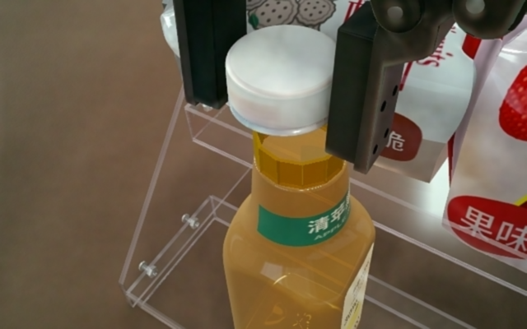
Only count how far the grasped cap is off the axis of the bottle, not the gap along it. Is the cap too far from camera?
Yes

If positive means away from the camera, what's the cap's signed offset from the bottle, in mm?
+7.3 mm

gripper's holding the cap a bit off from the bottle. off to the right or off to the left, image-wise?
to the left

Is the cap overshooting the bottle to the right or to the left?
left
